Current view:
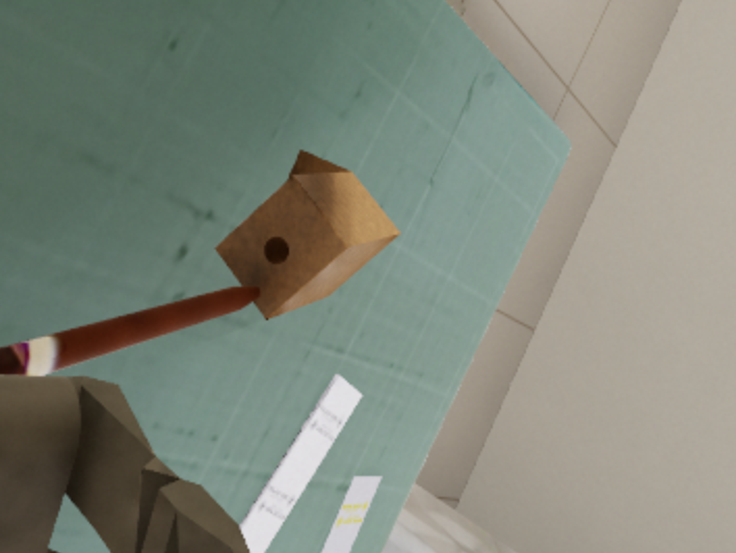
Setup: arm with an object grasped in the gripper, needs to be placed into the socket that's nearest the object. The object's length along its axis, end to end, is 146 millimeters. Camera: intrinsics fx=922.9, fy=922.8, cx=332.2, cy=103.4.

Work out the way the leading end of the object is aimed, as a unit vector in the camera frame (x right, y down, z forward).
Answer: [0.36, 0.05, 0.93]
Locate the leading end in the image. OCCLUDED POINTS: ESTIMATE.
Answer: (255, 292)
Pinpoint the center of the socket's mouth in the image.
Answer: (276, 250)
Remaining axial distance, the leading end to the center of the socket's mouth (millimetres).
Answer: 1.2 mm
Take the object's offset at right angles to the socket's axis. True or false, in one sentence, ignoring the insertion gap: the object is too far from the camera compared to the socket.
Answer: True, it is too far from the camera.
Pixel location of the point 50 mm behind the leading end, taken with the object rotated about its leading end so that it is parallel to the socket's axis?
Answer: (157, 322)
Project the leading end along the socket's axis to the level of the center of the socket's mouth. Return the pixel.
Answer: (257, 292)
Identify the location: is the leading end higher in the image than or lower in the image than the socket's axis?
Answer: lower
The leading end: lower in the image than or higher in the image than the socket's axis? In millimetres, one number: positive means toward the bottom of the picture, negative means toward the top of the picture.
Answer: 9.7
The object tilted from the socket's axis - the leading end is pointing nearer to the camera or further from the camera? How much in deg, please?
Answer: further, 1 deg
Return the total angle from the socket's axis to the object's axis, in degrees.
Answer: 1 deg
